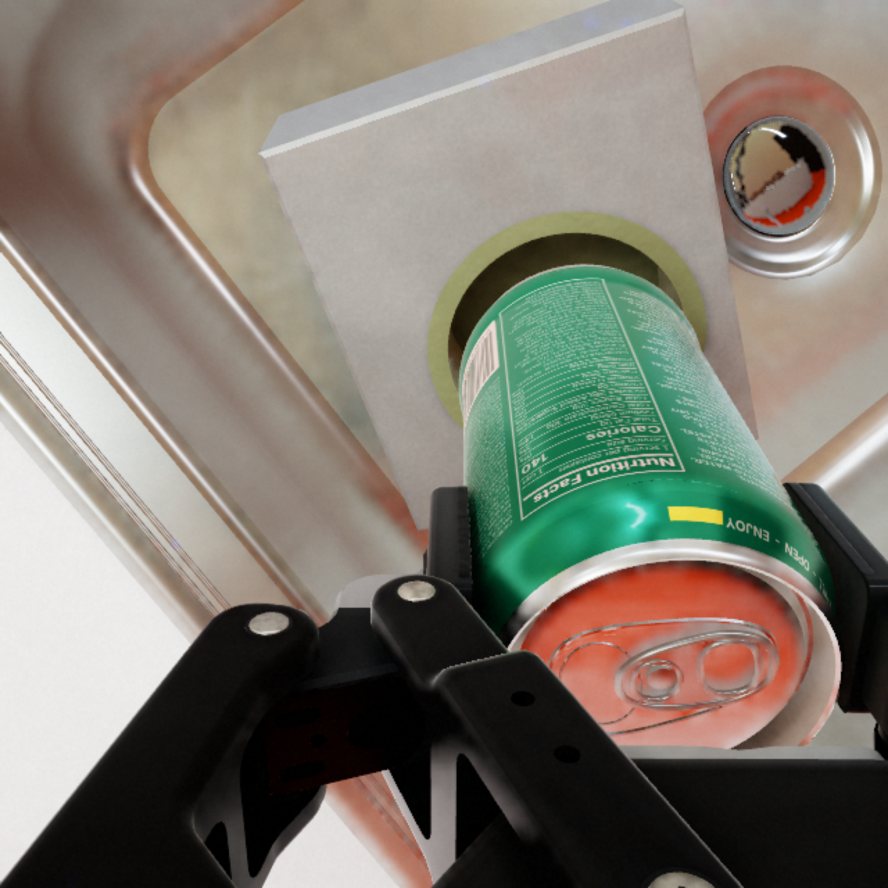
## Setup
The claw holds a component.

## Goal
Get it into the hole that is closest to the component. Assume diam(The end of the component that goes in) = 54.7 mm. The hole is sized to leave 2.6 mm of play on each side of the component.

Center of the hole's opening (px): [566, 347]
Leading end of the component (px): [575, 367]
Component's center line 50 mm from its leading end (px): [607, 487]
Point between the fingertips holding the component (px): [616, 523]
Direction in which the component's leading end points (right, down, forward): [0.00, -0.52, 0.85]
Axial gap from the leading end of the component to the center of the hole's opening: 0.0191 m
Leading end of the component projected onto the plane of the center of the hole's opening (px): [565, 332]

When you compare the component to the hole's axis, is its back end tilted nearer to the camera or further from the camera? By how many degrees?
Nearer, 1°

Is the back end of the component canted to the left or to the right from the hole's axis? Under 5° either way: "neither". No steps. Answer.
neither

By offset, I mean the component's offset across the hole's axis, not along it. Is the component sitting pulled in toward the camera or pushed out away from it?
Pulled in toward the camera, 4.1 mm.

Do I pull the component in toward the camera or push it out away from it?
Push it out away from the camera, 4.1 mm.
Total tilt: 1°
